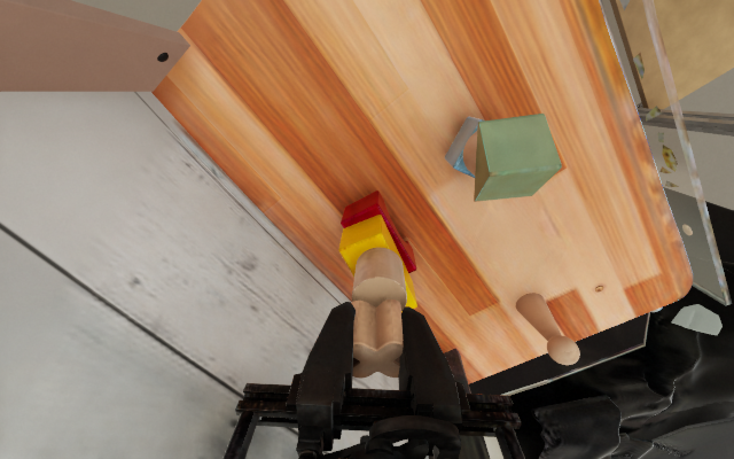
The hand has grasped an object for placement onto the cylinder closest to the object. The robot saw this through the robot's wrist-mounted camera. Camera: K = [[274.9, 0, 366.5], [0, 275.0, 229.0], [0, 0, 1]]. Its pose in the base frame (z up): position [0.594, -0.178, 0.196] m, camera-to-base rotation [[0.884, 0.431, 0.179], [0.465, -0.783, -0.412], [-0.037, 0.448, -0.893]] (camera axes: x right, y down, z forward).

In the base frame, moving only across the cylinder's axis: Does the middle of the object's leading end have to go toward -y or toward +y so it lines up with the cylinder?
+y
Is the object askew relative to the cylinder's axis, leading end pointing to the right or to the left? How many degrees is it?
1° left
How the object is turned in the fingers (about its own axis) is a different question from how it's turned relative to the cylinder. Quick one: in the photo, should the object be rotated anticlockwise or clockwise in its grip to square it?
It should be rotated clockwise in its grip.
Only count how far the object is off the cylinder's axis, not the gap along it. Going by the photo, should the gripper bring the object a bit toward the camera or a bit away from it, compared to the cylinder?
A bit toward the camera, 10.6 mm.
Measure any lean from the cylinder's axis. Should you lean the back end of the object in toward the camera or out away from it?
toward
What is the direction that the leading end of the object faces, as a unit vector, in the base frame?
[-0.05, 0.07, -1.00]
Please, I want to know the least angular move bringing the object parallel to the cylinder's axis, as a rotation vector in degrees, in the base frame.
[-4, -3, 0]
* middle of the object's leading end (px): (376,317)
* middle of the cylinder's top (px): (379,299)
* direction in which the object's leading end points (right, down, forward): [0.02, -0.52, 0.85]
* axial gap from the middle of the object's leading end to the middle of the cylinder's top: 0.0015 m
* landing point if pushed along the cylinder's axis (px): (376,315)
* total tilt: 5°
